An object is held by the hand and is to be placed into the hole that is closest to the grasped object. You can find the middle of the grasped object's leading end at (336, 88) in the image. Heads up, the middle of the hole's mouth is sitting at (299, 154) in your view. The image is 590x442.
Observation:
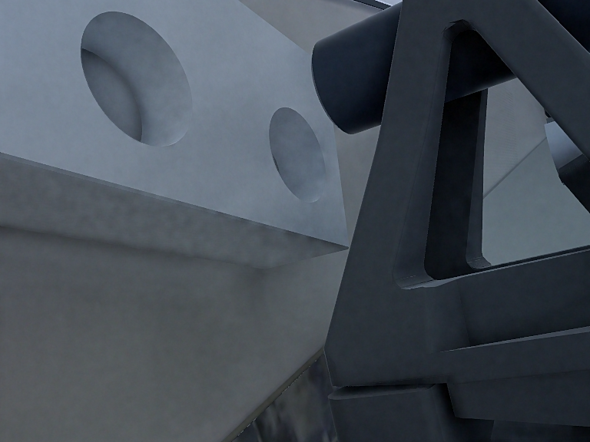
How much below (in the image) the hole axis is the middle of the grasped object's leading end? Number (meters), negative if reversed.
-0.0117
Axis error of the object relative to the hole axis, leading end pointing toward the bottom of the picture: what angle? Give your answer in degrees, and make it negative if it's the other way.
-1
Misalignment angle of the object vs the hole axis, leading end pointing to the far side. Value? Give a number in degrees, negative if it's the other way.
+1
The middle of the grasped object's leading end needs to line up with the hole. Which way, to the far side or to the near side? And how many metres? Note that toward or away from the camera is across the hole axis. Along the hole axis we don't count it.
0.0050 m to the near side
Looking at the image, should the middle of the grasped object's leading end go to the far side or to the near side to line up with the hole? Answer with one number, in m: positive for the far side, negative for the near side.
-0.0050
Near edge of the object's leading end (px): (315, 94)
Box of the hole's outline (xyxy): [269, 107, 325, 202]
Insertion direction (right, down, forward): [-0.82, 0.23, 0.53]
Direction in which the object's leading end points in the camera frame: [-0.82, 0.22, 0.54]
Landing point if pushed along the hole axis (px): (291, 107)
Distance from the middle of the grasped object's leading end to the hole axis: 0.0127 m
